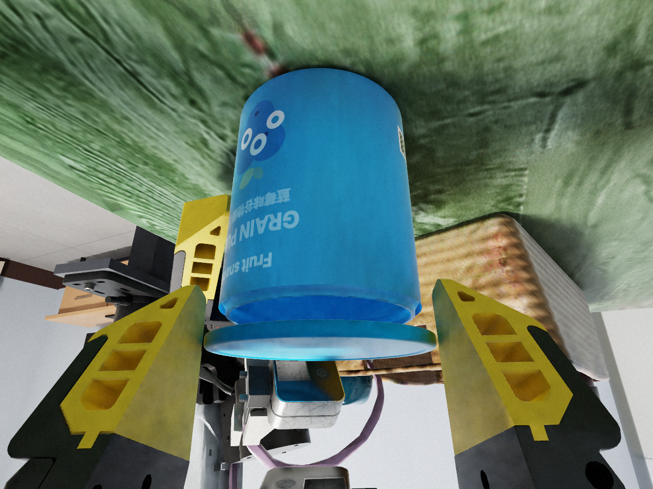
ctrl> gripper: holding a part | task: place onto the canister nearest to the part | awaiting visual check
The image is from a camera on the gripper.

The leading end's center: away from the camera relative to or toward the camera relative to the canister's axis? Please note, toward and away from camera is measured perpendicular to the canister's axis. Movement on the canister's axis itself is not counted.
toward
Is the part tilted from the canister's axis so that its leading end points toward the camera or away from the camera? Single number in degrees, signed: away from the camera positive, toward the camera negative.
-1
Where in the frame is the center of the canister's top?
(320, 319)
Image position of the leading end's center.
(320, 339)
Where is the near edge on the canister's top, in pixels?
(320, 294)
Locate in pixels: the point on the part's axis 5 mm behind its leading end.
(320, 351)
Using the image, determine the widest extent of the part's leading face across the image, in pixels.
230
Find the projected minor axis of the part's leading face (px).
32
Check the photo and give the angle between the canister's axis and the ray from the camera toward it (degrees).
78
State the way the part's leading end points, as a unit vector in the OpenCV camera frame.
[0.00, -0.93, 0.38]
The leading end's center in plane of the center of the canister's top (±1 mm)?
no
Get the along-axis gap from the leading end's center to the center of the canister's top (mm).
10.5
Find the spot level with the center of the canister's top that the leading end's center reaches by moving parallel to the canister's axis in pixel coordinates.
(320, 316)
